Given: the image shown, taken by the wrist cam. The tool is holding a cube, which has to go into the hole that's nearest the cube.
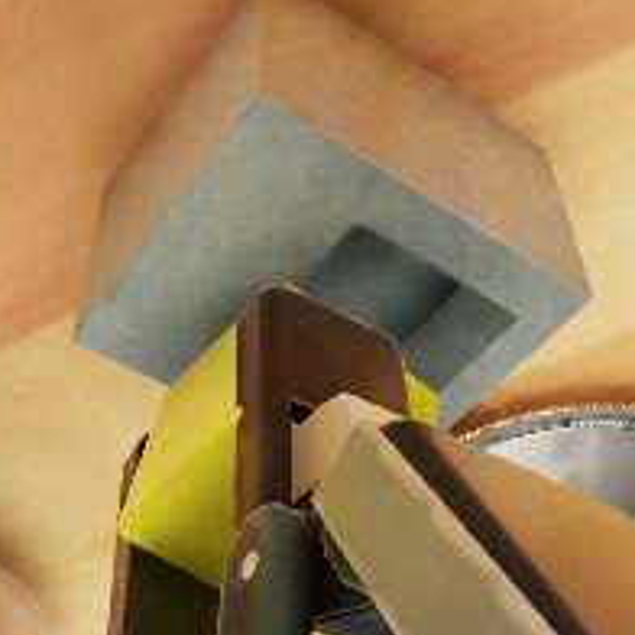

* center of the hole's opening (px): (376, 336)
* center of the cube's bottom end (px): (298, 393)
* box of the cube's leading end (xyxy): [162, 274, 441, 495]
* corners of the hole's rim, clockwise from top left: (356, 220), (520, 317), (393, 434), (234, 356)
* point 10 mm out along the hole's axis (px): (381, 383)
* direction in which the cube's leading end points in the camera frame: [0.16, -0.63, 0.76]
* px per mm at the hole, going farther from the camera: 5.0
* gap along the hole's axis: 8.2 mm
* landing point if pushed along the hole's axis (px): (298, 355)
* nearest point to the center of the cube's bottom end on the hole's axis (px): (380, 374)
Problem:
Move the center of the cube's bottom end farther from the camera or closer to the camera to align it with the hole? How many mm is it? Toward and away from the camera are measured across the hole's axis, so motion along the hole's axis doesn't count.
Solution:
closer, 2.8 mm
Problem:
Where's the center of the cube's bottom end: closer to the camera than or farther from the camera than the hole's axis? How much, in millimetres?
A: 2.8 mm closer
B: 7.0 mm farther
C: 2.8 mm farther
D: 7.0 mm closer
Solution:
C
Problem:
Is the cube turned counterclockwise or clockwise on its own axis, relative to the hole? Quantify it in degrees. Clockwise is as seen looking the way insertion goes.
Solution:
clockwise, 3.2°
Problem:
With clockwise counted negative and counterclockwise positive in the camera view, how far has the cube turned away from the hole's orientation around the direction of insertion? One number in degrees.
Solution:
-3.2°
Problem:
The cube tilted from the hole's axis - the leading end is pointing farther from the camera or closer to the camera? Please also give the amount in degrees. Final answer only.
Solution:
farther, 5.8°
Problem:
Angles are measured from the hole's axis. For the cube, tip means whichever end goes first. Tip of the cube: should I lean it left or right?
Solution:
Left.
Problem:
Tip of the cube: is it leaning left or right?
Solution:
Right.
